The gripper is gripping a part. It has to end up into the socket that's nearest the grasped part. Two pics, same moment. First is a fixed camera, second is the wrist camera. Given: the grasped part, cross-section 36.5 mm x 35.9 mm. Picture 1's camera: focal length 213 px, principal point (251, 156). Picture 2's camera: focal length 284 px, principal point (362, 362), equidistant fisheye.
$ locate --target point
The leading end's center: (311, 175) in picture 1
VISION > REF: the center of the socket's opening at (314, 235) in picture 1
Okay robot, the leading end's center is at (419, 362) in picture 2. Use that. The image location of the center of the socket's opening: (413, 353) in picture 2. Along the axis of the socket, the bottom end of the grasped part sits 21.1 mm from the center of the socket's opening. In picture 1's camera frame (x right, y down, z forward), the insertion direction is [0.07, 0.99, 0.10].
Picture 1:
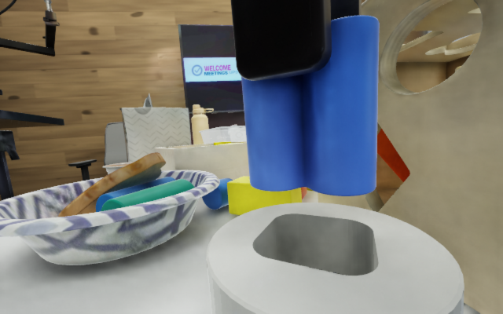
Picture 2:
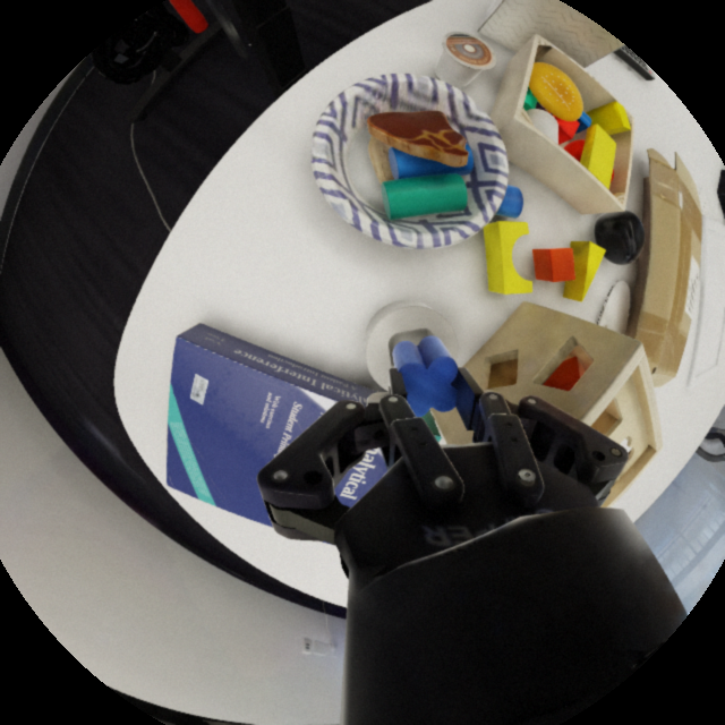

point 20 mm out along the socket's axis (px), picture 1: (311, 179)
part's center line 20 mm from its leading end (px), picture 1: (309, 116)
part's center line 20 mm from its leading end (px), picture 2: (424, 374)
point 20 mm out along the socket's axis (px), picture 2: (418, 362)
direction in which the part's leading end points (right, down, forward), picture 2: [0.04, -0.37, 0.93]
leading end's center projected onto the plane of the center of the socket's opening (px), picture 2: (413, 353)
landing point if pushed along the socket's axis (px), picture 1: (313, 234)
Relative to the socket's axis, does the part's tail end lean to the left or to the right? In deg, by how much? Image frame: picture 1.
0°
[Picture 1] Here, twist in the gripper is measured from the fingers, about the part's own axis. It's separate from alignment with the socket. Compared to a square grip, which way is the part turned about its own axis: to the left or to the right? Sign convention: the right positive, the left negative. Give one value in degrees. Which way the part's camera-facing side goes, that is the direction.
11
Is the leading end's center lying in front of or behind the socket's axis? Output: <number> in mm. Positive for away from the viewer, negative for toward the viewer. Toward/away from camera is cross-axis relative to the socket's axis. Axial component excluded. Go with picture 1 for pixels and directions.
1
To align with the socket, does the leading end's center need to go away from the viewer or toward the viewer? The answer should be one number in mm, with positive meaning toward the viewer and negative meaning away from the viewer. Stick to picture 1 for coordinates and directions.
1
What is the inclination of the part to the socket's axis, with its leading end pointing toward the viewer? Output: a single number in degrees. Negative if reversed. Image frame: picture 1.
-5
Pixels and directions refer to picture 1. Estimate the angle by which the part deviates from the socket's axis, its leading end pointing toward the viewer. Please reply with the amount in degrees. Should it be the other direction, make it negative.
-5
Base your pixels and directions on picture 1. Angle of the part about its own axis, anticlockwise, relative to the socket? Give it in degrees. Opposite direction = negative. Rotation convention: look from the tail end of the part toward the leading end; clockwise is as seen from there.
3
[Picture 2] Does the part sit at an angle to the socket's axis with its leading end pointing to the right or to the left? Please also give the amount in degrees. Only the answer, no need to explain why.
4° right
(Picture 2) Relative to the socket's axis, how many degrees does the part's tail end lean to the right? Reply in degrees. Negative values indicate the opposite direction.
-4
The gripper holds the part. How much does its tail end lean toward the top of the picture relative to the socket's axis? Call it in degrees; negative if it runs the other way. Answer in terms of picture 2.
-2
